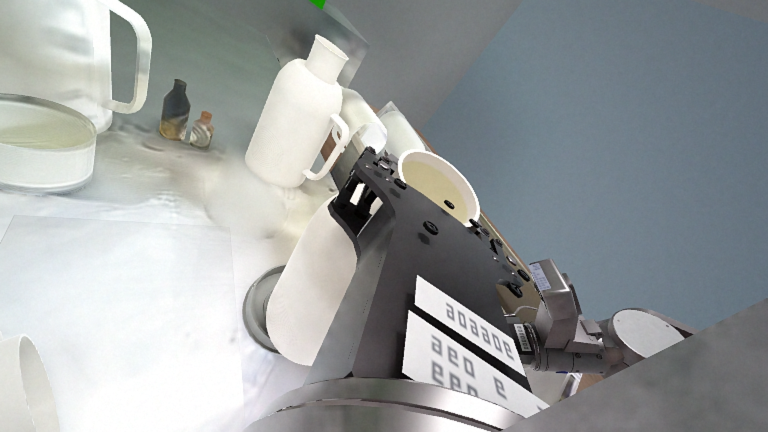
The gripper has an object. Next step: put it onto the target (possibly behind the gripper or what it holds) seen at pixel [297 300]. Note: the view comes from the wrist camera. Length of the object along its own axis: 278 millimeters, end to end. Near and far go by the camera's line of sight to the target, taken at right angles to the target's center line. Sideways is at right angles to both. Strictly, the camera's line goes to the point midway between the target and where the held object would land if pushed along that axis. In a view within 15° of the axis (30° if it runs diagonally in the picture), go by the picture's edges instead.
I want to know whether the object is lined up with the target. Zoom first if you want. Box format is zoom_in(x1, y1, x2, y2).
zoom_in(190, 20, 600, 430)
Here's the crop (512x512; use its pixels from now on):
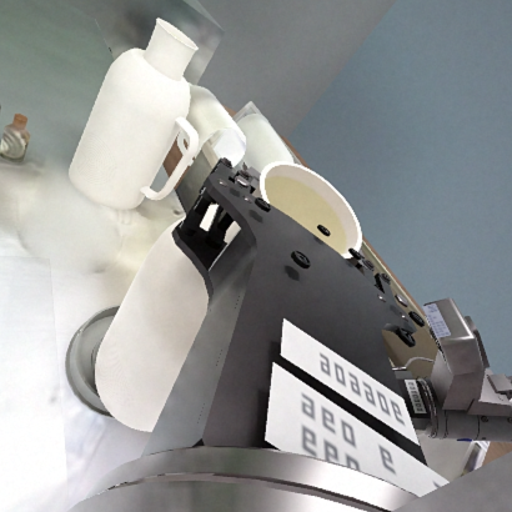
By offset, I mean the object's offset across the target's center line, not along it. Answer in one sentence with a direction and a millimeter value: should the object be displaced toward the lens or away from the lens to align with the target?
It should be displaced 2.6 mm away from the lens.
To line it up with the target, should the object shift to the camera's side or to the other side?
the other side
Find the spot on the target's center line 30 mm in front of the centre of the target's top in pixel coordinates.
(144, 337)
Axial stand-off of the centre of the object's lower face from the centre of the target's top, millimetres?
16.2 mm
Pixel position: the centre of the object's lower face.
(158, 363)
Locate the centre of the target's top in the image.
(134, 350)
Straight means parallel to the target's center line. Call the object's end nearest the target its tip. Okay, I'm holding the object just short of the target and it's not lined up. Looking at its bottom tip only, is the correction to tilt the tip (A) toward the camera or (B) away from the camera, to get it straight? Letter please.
A
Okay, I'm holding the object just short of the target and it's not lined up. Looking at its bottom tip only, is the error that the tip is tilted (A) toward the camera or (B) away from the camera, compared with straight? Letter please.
B
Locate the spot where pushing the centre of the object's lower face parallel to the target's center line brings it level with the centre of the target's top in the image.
(152, 370)
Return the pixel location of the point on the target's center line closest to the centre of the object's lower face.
(139, 343)
